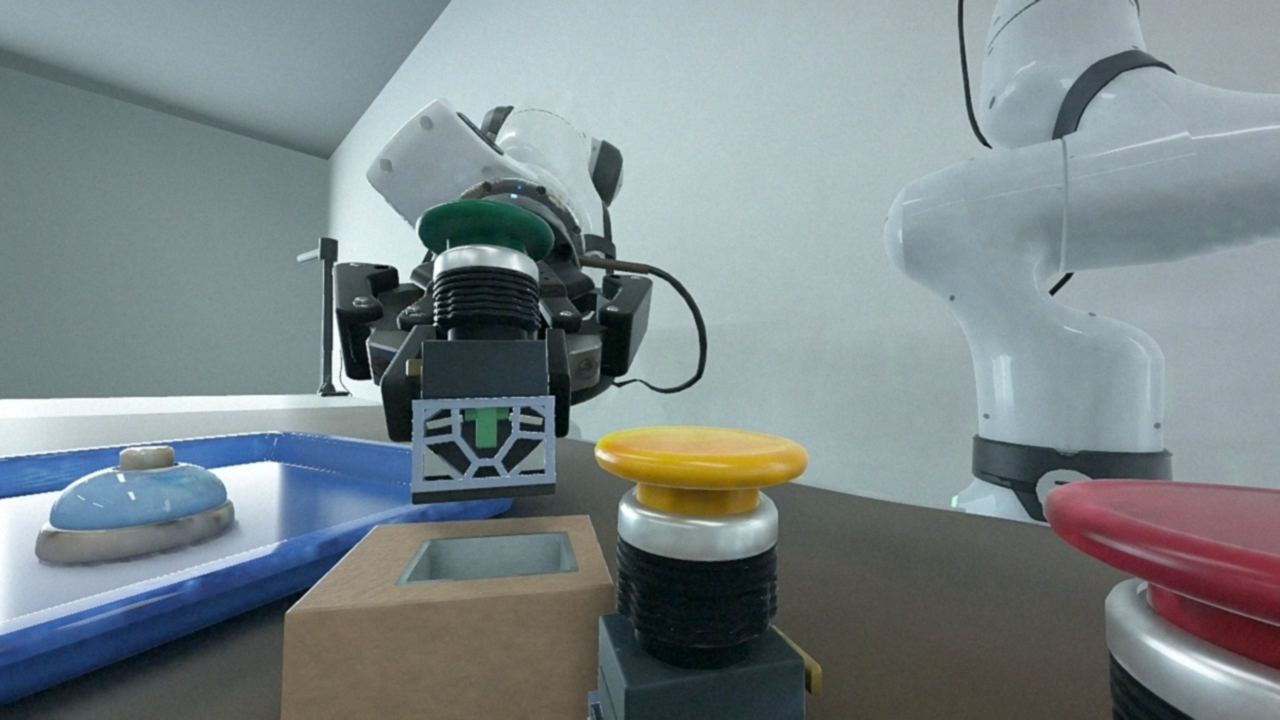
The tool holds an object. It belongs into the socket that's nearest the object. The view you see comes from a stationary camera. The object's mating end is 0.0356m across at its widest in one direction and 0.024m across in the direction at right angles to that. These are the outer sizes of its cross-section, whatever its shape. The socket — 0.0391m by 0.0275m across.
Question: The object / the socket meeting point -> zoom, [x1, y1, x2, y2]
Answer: [190, 60, 790, 660]
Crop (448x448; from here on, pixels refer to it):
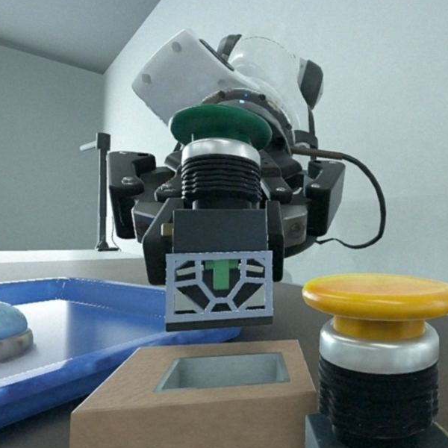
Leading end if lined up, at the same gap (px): (229, 324)
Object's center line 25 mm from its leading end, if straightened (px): (225, 257)
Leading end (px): (223, 324)
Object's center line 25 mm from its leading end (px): (224, 257)
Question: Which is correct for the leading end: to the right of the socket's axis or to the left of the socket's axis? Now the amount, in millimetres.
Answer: 2.1 mm left
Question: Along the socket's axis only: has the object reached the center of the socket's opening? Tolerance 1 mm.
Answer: No
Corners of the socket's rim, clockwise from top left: (180, 358), (279, 353), (283, 380), (160, 389)
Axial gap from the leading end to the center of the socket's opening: 16.3 mm
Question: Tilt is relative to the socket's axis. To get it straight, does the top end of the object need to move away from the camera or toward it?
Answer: Toward
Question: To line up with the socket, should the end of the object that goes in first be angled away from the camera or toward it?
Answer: away
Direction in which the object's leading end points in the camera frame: [0.04, 0.99, -0.16]
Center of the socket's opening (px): (228, 368)
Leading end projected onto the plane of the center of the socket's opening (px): (222, 369)
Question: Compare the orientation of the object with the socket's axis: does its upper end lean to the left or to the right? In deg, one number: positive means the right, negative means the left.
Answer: -1
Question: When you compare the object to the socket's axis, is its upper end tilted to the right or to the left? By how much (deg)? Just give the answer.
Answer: 1° left
